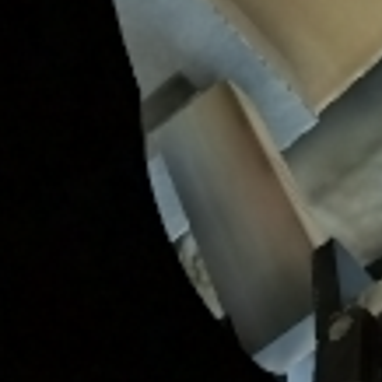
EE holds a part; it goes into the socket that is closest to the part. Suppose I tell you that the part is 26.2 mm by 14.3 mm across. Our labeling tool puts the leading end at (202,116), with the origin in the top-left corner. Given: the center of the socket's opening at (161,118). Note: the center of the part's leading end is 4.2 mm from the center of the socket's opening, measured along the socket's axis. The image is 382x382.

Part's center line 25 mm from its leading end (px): (231,178)
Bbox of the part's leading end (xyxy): [151, 75, 252, 155]
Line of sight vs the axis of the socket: 22.8°
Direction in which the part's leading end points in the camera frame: [-0.37, -0.62, 0.69]
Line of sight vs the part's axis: 45.8°
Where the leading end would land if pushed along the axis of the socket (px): (202,110)

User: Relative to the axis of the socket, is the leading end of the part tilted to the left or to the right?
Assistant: Left

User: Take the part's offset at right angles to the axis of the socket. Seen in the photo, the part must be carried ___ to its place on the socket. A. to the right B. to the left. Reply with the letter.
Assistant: B

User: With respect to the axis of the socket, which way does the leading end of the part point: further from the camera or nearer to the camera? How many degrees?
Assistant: 20.8° nearer
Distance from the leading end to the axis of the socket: 12 mm
